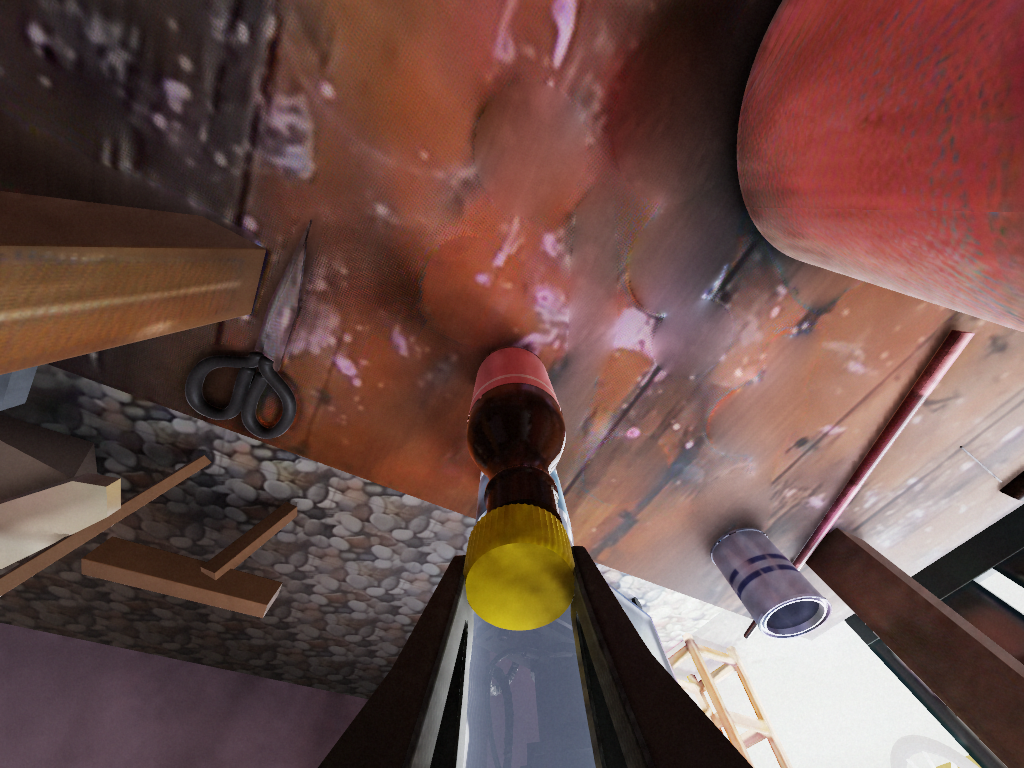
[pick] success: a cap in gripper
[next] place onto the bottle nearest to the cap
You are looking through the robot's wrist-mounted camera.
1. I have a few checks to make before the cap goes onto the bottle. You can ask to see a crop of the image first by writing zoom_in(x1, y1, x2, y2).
zoom_in(450, 470, 630, 650)
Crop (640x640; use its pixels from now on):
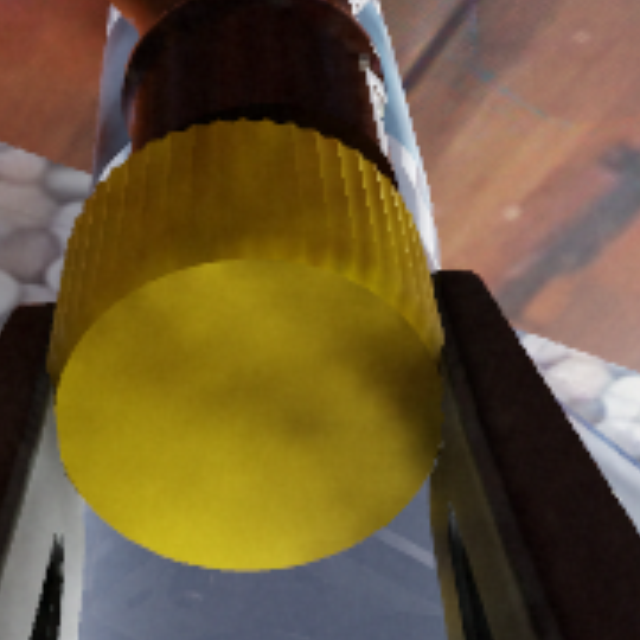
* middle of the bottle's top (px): (262, 208)
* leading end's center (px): (244, 274)
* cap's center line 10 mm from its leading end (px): (248, 375)
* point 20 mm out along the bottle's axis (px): (280, 434)
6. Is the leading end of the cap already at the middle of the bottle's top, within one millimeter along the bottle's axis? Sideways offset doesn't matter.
no
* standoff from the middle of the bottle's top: 6 mm
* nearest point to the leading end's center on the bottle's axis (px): (267, 268)
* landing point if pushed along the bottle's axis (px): (240, 214)
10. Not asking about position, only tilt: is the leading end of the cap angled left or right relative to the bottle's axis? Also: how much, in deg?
1° right
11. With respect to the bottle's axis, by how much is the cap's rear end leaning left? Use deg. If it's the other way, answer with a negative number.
1
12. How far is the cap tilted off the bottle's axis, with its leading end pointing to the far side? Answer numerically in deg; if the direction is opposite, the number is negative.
9
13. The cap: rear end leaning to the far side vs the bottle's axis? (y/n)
no
